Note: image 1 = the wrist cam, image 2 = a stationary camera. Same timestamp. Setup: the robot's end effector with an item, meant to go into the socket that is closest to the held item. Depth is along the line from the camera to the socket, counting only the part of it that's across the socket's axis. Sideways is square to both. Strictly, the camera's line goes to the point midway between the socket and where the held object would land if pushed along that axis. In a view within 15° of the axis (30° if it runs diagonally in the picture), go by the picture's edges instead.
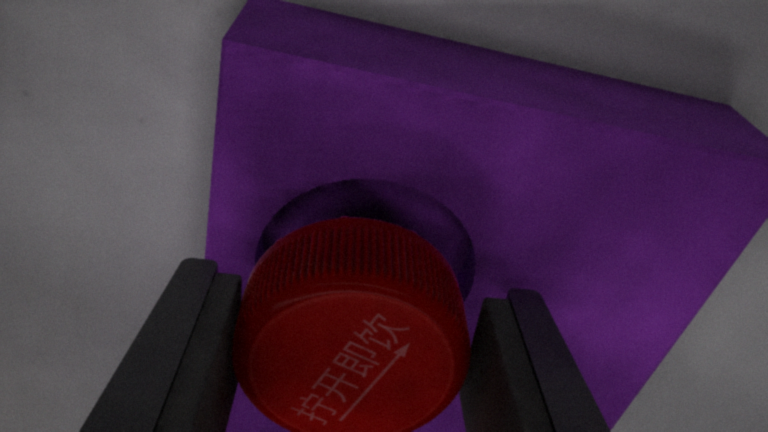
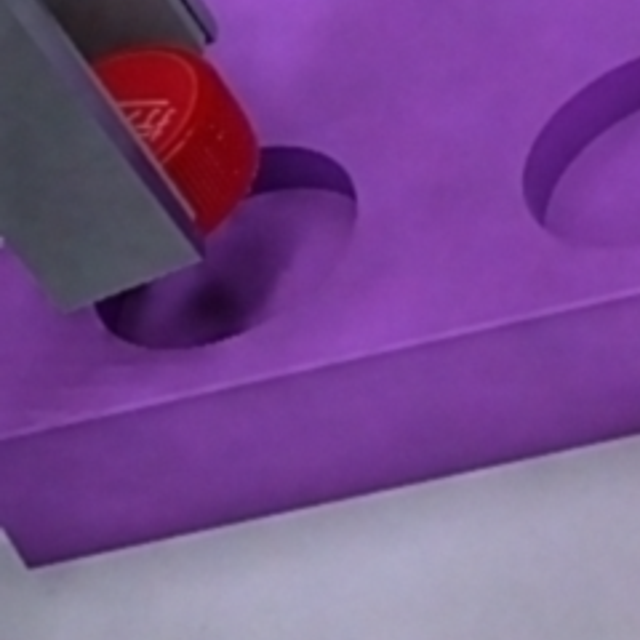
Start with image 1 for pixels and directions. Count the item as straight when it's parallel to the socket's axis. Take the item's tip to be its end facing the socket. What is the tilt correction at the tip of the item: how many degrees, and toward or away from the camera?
3° toward the camera

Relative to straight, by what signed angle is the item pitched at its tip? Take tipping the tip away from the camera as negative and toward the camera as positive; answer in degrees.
-3°

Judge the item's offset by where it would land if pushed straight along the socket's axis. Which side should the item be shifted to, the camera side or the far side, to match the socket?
The far side, 4.4 mm.

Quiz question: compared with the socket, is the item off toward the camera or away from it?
Toward it

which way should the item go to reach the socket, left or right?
right
